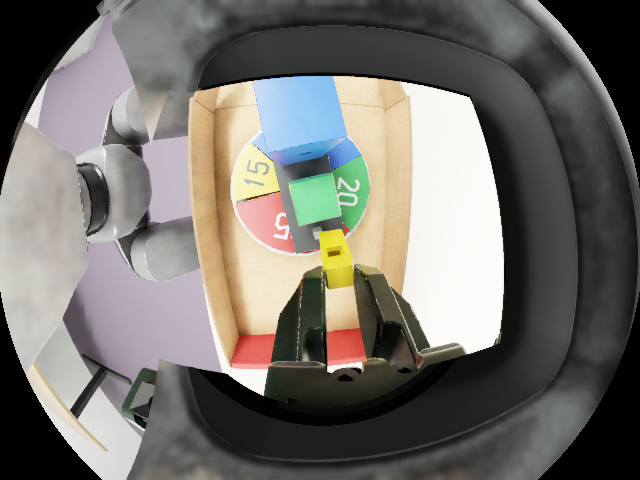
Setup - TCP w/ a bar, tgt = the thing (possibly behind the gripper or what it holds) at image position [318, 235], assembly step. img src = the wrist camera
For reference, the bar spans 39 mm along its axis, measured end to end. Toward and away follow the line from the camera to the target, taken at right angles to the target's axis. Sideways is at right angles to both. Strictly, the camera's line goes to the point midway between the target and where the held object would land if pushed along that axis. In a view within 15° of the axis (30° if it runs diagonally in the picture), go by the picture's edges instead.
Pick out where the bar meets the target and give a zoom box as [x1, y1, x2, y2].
[290, 200, 390, 300]
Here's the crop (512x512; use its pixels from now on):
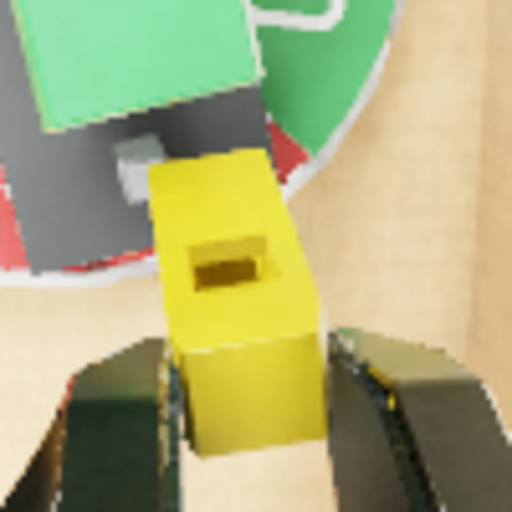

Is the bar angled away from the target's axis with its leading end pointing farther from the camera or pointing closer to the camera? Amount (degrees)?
7.6° closer

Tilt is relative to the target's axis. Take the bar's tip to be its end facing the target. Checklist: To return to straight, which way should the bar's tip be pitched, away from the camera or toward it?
The tip should be pitched 7.6° away from the camera.

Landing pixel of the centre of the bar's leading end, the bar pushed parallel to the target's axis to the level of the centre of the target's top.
(186, 164)

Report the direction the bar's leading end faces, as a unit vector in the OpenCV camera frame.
[-0.06, -0.43, 0.90]

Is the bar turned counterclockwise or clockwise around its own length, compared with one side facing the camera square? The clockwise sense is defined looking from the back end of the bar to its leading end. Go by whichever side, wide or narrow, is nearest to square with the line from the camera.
clockwise

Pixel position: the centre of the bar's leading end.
(212, 209)

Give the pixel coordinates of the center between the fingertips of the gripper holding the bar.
(247, 352)

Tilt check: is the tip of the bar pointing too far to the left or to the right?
right

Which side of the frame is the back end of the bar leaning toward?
Left

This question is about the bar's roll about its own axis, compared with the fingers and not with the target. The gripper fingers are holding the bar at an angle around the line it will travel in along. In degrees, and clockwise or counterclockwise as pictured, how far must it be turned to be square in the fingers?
5.7 degrees, clockwise

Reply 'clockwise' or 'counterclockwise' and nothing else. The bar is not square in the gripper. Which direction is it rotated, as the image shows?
counterclockwise

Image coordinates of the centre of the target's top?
(147, 179)

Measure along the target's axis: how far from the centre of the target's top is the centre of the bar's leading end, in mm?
Can't tell exactly from this far: about 20 to 37 mm. A closer look would help.

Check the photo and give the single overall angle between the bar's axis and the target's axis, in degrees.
10.3

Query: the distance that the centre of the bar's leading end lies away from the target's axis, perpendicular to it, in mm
5.7
